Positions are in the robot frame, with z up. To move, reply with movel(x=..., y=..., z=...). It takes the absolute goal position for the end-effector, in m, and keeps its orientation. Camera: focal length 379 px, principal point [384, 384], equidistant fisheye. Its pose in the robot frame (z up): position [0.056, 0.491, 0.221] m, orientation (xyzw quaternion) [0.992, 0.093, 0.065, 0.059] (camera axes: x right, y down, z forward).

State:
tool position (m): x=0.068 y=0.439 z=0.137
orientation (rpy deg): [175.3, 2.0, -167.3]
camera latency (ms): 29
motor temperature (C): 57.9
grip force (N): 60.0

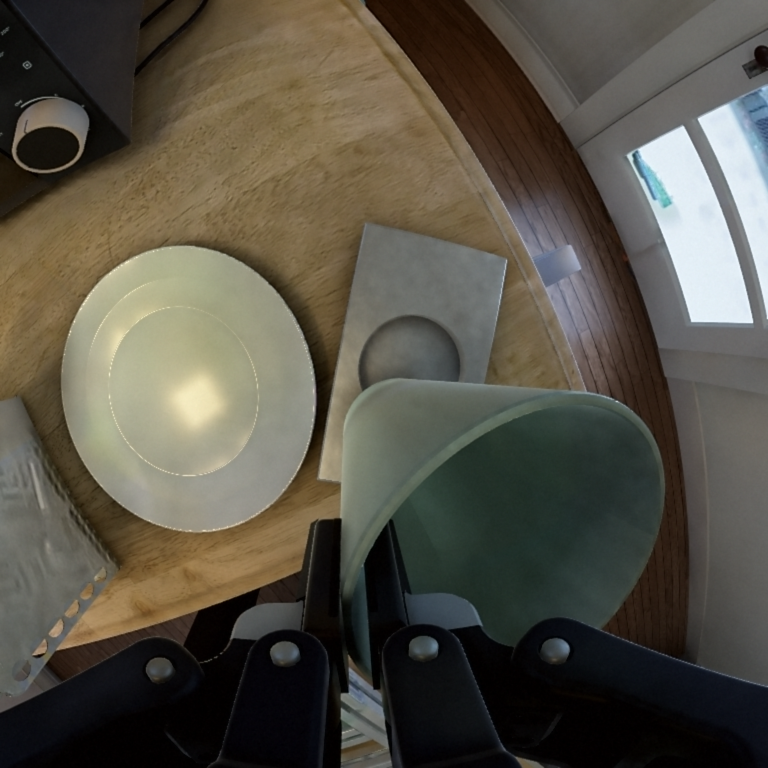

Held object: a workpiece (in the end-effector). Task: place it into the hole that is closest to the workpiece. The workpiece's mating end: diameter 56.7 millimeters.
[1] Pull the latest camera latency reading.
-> 29 ms
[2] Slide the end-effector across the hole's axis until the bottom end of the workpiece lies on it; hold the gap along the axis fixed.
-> movel(x=0.072, y=0.471, z=0.137)
